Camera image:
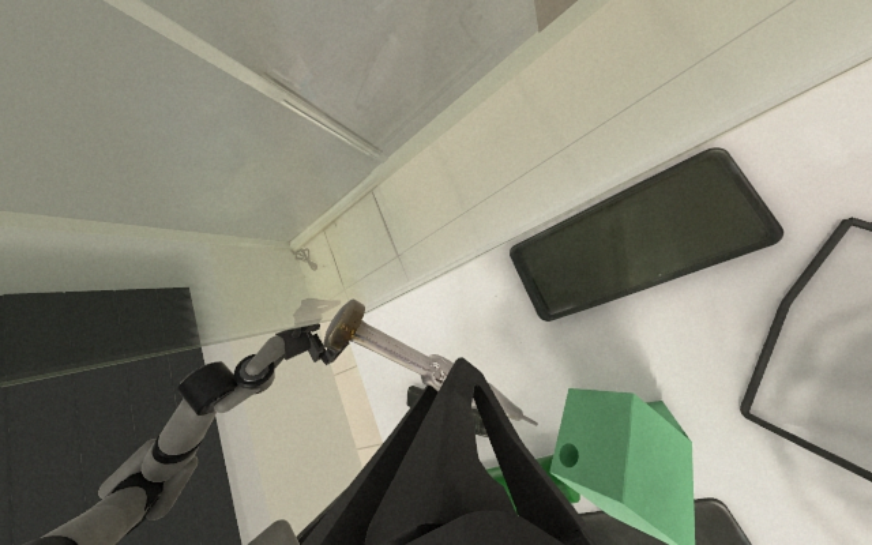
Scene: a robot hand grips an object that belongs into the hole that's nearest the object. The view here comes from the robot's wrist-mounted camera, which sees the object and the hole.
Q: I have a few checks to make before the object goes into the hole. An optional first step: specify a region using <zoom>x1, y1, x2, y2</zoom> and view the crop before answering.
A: <zoom>470, 350, 620, 500</zoom>
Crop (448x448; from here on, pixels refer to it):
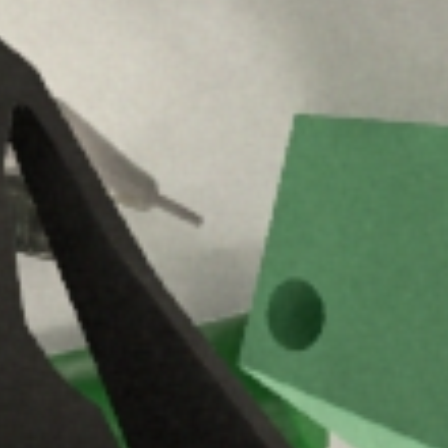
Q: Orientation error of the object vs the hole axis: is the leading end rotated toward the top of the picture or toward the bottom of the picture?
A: Up
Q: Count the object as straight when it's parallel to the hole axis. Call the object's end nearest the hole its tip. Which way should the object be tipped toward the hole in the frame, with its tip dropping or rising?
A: dropping
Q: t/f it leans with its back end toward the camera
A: true
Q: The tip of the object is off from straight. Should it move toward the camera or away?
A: toward
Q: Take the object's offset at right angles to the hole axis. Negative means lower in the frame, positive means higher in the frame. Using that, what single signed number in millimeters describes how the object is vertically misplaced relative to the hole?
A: +3.2 mm
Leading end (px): x=197, y=220
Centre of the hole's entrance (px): x=294, y=313
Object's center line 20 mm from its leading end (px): x=135, y=188
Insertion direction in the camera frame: [0.77, 0.62, 0.15]
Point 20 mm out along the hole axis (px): x=222, y=260
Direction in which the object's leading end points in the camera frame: [0.72, 0.54, 0.43]
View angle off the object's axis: 33°
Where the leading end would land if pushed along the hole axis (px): x=302, y=298
